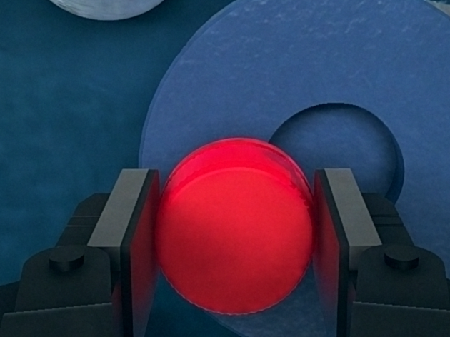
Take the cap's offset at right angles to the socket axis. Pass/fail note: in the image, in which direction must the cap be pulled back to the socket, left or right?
Right
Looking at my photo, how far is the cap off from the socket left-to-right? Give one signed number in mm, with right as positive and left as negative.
-21.9 mm
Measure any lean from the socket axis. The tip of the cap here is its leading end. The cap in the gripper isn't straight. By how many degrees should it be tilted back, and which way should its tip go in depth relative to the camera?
3°, tip away from the camera
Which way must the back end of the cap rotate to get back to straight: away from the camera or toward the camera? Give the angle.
Toward the camera, 3°
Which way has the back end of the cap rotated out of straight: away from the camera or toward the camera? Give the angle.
Away from the camera, 3°
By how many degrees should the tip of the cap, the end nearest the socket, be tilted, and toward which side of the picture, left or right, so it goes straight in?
2° to the left
